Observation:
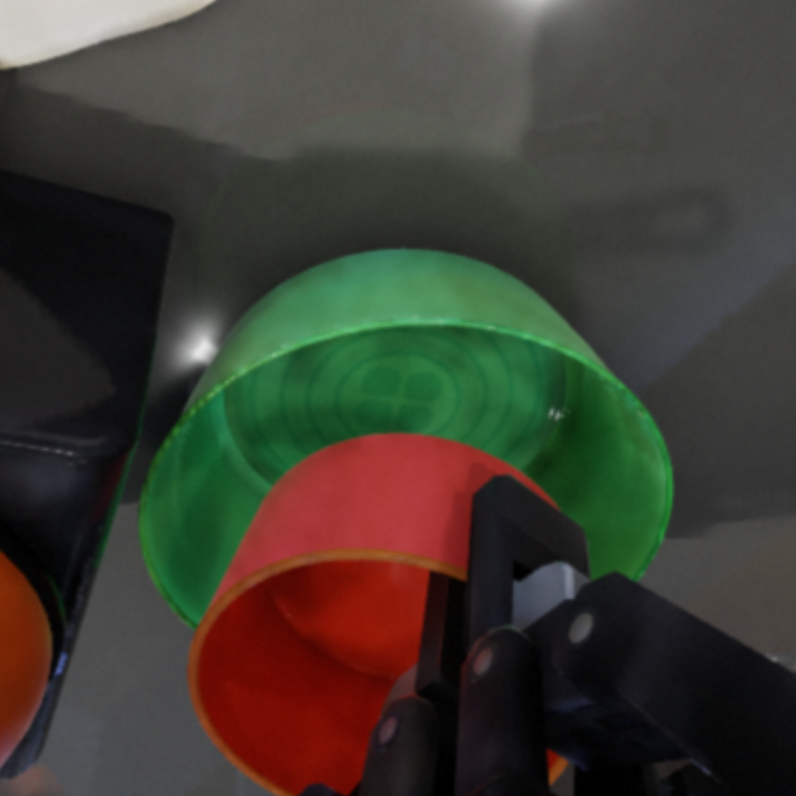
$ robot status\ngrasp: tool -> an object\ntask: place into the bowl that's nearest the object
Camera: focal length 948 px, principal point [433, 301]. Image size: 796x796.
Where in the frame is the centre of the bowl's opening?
[413, 532]
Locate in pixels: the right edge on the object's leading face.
[585, 566]
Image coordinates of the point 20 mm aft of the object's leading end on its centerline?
[406, 633]
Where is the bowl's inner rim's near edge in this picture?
[388, 326]
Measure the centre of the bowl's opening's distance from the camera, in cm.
21.9 cm
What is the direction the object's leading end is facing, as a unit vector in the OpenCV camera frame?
[0.14, -0.48, 0.86]
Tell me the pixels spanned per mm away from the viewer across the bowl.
3.0
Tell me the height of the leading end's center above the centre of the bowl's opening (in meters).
0.0113 m
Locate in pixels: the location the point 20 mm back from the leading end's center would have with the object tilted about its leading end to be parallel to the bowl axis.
[432, 640]
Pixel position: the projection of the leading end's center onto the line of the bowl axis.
[418, 573]
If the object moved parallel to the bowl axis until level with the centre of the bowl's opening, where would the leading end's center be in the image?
[417, 518]
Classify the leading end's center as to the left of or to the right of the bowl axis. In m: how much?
Right, 0.0013 m
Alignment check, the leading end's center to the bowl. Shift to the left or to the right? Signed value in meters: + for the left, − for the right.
+0.0013
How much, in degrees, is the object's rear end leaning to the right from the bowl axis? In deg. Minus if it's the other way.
-14
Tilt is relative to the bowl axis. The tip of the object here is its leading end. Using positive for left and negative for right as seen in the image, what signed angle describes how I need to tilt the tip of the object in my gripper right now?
14°
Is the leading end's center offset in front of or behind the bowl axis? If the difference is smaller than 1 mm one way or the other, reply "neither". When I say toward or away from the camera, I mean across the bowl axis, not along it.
In front
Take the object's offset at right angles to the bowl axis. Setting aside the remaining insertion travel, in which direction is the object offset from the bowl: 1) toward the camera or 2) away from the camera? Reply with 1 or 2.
1
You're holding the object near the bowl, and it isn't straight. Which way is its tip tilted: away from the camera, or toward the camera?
away
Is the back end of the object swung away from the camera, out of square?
No
